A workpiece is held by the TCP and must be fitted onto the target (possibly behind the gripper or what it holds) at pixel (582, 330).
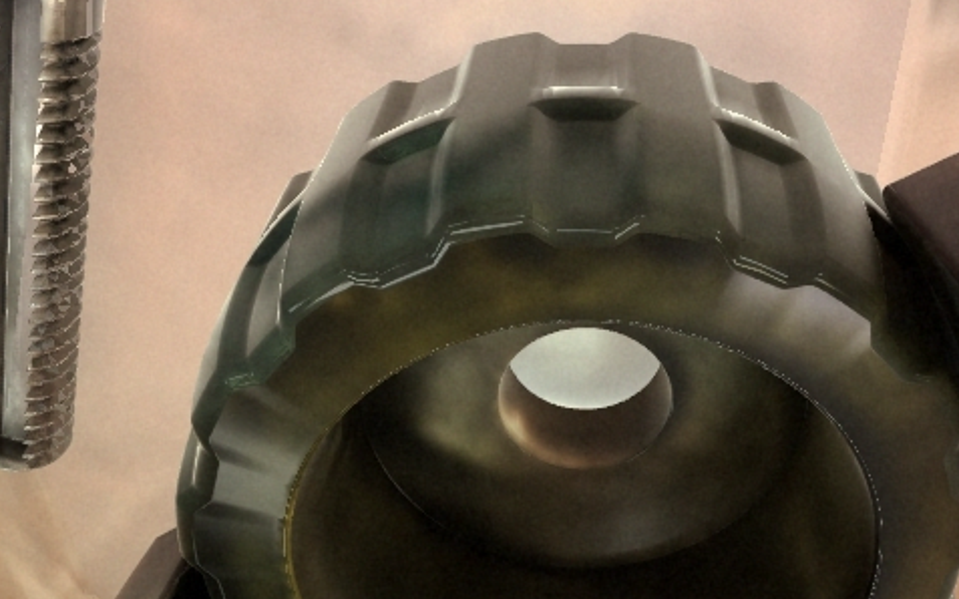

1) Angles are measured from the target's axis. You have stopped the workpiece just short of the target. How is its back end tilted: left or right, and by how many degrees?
Right, 3°
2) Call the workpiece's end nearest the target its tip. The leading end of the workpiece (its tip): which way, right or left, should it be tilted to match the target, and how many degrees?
Right, 3°
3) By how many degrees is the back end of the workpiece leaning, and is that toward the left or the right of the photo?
3°, toward the right.
